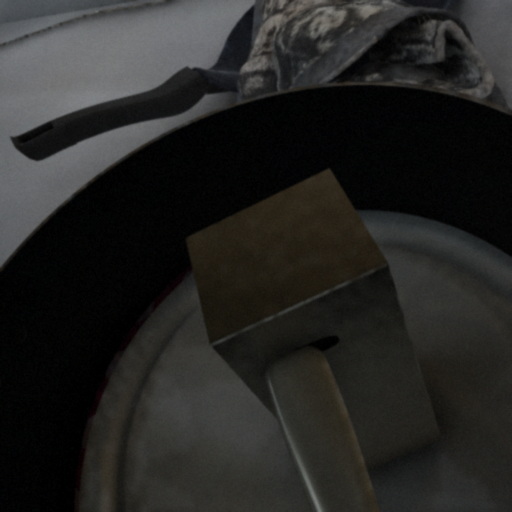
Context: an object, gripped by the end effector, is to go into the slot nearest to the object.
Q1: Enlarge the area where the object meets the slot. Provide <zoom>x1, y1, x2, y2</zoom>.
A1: <zoom>170, 272, 410, 512</zoom>
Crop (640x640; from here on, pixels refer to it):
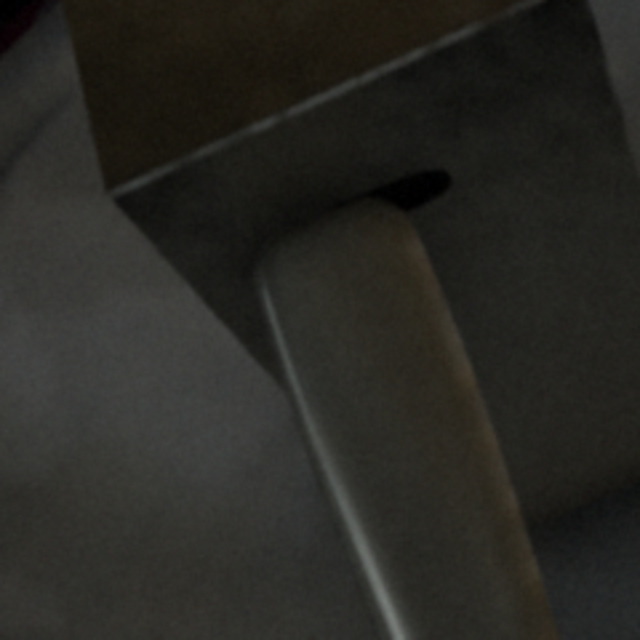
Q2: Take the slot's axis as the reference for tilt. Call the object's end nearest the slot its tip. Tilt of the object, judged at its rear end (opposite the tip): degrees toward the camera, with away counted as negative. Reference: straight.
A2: -8°
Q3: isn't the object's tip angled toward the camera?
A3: yes
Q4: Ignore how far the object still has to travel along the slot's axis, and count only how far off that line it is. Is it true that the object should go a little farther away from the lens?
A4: Yes
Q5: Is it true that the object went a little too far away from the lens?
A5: No
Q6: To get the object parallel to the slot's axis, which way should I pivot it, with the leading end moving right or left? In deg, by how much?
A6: 0 degrees
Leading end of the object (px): (319, 219)
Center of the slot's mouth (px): (355, 216)
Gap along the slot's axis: 2.0 mm
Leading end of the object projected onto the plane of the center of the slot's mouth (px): (312, 200)
